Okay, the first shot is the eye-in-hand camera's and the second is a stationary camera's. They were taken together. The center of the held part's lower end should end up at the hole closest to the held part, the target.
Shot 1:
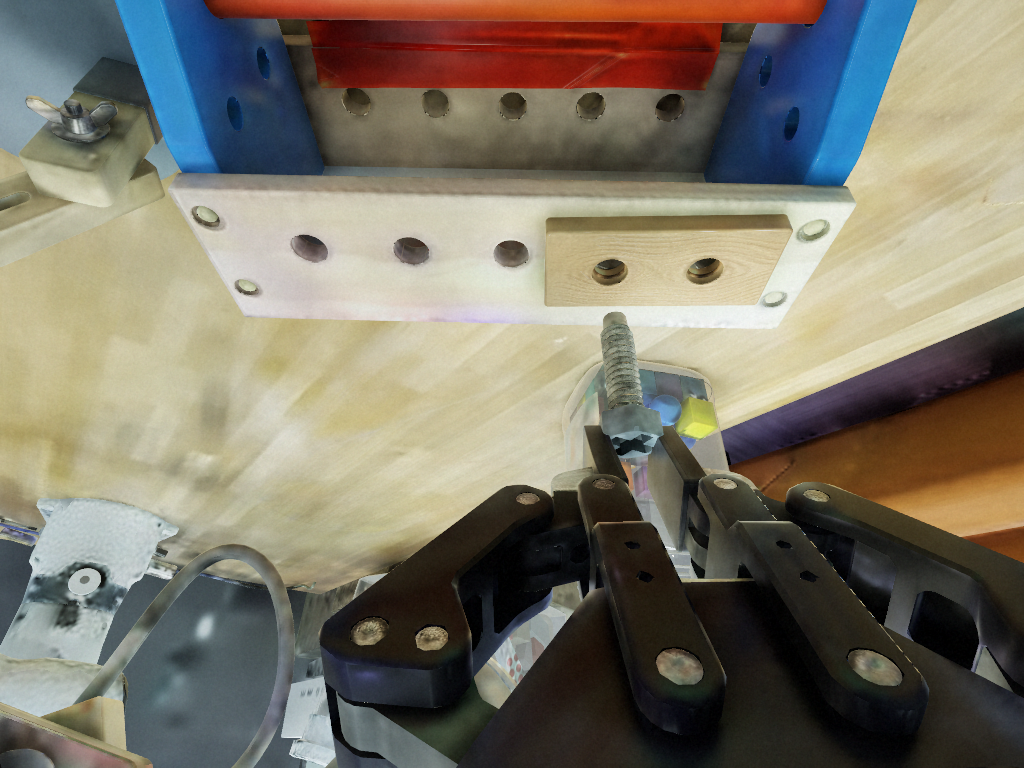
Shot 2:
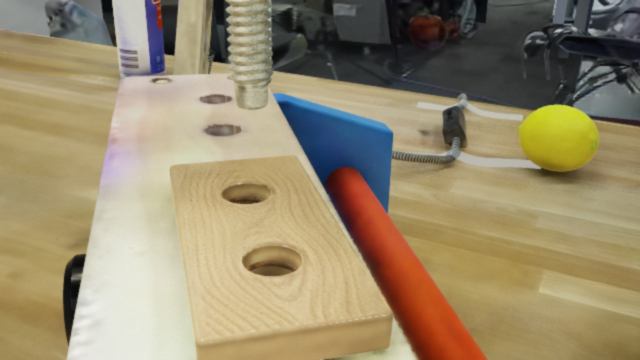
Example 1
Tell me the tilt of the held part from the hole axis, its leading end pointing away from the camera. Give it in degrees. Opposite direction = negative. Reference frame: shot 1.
-1
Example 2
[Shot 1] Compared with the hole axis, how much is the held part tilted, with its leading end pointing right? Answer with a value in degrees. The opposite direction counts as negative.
-1
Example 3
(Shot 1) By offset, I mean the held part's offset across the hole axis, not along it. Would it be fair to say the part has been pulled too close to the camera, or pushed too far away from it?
pulled
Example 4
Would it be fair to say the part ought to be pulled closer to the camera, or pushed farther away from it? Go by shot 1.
pushed
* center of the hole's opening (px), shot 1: (609, 272)
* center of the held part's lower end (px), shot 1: (614, 318)
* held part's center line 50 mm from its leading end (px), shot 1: (630, 442)
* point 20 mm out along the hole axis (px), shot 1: (614, 311)
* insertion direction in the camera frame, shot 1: [0.02, -0.83, 0.56]
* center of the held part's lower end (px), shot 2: (252, 105)
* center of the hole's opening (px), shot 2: (246, 192)
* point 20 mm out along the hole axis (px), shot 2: (244, 124)
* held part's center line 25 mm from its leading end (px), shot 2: (248, 9)
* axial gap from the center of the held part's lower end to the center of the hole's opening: 25.0 mm
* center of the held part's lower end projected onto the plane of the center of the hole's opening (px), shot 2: (254, 191)
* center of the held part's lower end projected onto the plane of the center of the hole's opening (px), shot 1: (608, 268)
